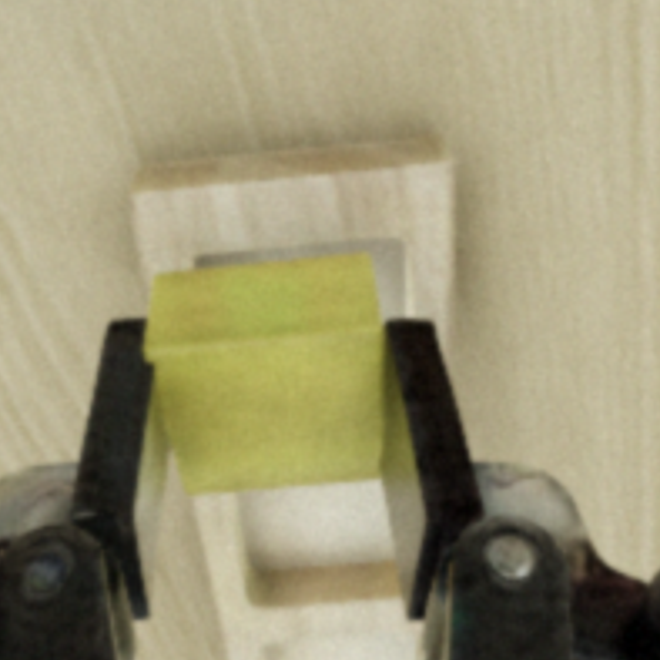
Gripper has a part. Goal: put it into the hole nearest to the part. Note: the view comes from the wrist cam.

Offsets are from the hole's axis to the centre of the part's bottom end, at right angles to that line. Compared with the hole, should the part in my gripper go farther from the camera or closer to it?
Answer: It should go farther from the camera.

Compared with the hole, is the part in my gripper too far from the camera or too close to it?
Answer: It's too close to the camera.

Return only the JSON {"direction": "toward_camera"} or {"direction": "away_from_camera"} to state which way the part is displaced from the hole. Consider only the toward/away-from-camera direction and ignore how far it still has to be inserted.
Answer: {"direction": "toward_camera"}

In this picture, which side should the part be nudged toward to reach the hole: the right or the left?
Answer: It should be nudged toward the right.

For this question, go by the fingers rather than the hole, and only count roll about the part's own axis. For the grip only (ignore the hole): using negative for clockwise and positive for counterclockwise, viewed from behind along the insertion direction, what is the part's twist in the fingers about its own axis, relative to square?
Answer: 7°

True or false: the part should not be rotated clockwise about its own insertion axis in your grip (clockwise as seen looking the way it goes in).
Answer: False

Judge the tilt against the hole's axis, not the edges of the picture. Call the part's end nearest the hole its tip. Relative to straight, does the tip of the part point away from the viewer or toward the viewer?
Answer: toward

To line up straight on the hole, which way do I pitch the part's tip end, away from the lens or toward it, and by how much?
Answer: Away from the lens, 10°

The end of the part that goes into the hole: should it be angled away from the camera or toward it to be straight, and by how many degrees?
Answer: Away from the camera, 10°
